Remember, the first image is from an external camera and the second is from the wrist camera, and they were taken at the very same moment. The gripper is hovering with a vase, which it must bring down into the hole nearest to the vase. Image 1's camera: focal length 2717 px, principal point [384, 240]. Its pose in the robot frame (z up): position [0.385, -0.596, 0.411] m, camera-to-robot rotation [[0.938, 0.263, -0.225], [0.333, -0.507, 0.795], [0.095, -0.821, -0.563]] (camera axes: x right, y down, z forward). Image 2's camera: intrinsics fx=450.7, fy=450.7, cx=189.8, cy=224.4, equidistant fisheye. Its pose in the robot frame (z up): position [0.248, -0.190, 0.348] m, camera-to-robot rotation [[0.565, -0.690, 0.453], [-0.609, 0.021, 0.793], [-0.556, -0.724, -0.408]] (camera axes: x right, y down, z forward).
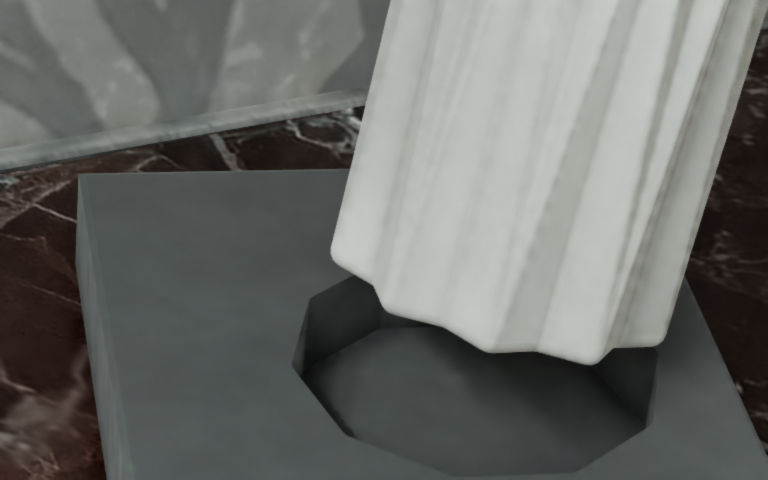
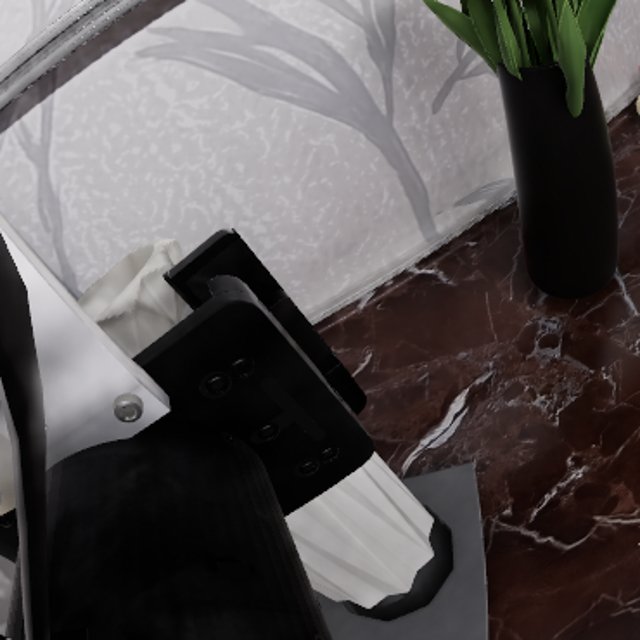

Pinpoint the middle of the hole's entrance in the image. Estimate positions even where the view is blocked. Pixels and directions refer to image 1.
[477, 359]
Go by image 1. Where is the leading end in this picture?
[497, 286]
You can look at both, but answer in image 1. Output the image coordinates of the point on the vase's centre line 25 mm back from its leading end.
[524, 189]
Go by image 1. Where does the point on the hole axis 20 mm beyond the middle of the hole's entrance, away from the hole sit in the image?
[487, 290]
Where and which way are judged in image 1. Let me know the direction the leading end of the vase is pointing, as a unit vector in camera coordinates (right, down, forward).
[-0.23, 0.90, 0.38]
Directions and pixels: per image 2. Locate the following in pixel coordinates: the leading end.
[377, 550]
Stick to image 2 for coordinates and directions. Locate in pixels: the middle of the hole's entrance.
[389, 559]
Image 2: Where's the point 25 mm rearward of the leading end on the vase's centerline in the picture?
[360, 538]
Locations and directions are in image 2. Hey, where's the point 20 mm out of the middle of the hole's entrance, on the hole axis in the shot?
[382, 554]
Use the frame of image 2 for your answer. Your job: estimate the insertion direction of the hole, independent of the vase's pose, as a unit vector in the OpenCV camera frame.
[0.56, 0.72, 0.41]
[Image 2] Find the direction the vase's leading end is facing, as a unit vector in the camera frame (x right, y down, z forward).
[0.64, 0.74, 0.18]
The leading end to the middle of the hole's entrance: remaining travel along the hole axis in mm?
18 mm
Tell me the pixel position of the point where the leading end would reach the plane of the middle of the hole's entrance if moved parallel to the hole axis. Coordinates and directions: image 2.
[383, 555]
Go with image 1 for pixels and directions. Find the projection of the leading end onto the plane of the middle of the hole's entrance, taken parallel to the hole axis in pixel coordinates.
[488, 347]
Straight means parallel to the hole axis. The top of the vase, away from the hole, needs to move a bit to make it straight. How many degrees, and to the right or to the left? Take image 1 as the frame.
7° to the left
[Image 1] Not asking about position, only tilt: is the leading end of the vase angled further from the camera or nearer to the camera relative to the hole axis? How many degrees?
12° nearer
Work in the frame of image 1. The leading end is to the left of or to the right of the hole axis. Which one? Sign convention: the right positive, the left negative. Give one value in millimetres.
+2
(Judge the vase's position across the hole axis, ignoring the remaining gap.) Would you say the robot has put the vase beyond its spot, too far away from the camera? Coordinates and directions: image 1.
Yes
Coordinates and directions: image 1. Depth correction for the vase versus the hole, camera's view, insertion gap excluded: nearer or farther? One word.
nearer
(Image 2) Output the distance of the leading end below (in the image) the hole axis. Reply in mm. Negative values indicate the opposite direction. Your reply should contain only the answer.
-4
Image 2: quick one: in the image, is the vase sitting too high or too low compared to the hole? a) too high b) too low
a
